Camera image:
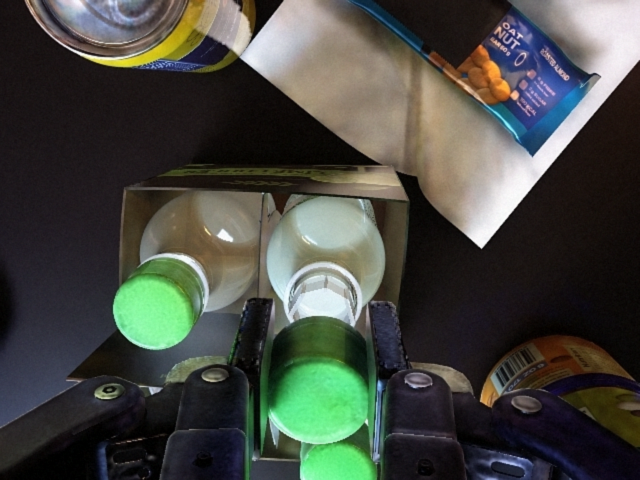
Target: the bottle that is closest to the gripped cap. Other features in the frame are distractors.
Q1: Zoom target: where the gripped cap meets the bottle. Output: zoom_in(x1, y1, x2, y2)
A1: zoom_in(250, 230, 460, 440)
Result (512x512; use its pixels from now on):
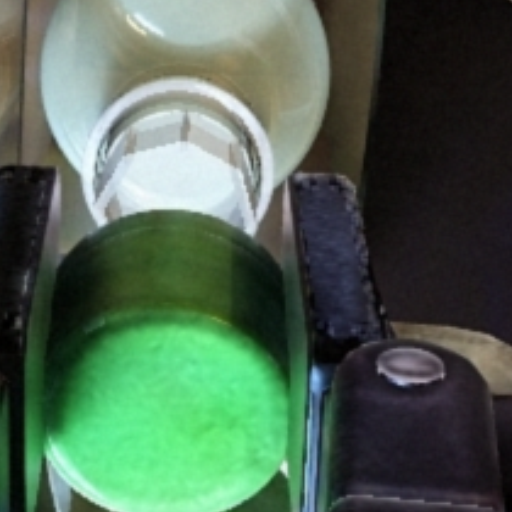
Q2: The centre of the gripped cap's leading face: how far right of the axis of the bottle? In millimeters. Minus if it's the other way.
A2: 0.2
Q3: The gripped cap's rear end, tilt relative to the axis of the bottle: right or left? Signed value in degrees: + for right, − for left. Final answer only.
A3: 1
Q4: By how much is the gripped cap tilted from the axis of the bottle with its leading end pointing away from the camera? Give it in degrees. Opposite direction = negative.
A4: -9
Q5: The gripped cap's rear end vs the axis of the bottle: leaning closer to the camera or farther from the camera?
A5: farther
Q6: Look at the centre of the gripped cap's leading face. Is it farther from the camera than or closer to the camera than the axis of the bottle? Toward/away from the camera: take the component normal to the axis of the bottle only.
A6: closer
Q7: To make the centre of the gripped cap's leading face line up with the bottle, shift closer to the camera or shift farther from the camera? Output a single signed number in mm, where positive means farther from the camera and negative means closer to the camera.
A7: 2.6
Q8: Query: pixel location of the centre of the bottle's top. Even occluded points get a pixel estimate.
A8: (174, 218)
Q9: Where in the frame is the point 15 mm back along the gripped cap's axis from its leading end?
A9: (166, 403)
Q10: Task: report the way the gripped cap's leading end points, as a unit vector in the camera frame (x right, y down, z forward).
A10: [0.02, -0.37, 0.93]
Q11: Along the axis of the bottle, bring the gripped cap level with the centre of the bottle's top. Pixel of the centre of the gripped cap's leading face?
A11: (177, 198)
